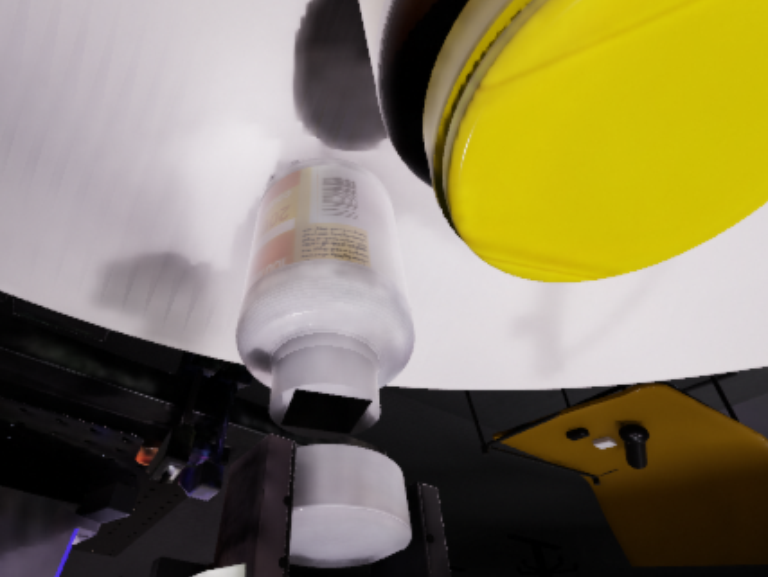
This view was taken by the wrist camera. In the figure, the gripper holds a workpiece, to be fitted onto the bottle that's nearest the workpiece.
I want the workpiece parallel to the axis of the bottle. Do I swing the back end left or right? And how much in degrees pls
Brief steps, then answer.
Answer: Leading end at [328, 482]
10 mm back along its center line: [329, 522]
If it were straight, that would be at [328, 523]
The difference has a component of 0.7 px right
At about 4.04 px/mm, that's 0.7 / 4.04 = 0.2 mm
Its back end leans asin(0.2 / 10) = 1° that way, so its leading end points left
Answer: left, 1°

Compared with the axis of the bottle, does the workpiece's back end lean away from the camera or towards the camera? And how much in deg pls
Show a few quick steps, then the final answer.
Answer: If it were straight, the workpiece would be seen about 70° from end-on
It's seen about 64° from end-on
Its back end leans 70 - 64 = 6° towards the camera, so its leading end points away from the camera
Answer: towards, 6°

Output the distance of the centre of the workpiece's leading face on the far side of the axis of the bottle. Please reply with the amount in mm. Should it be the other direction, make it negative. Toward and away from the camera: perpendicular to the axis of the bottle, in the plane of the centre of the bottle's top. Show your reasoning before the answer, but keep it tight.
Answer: Leading end at [328, 482], bottle at [324, 413]
Gap along the axis ≈ 16.5 mm
Pushed straight on, it lands at [328, 425]
Its miss has a component of 11.9 px away from the camera
Scale that way ≈ 1.69 px/mm
Offset = 11.9 / 1.69 = 7.0 mm
Answer: 7.0

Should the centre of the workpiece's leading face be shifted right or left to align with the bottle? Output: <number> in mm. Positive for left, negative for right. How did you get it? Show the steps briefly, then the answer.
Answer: Leading end at [328, 482], bottle at [324, 413]
Gap along the axis ≈ 16.5 mm
Pushed straight on, it lands at [328, 425]
Its miss has a component of 3.8 px right
Scale that way ≈ 3.52 px/mm
Offset = 3.8 / 3.52 = 1.1 mm
Answer: 1.1

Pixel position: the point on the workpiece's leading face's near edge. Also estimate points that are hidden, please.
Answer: [328, 443]

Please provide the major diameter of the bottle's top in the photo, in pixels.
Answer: 111 px

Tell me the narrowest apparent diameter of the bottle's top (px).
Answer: 54 px

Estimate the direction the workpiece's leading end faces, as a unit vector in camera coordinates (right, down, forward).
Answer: [0.01, -0.68, 0.73]

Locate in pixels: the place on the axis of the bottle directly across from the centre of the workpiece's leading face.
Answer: [324, 472]
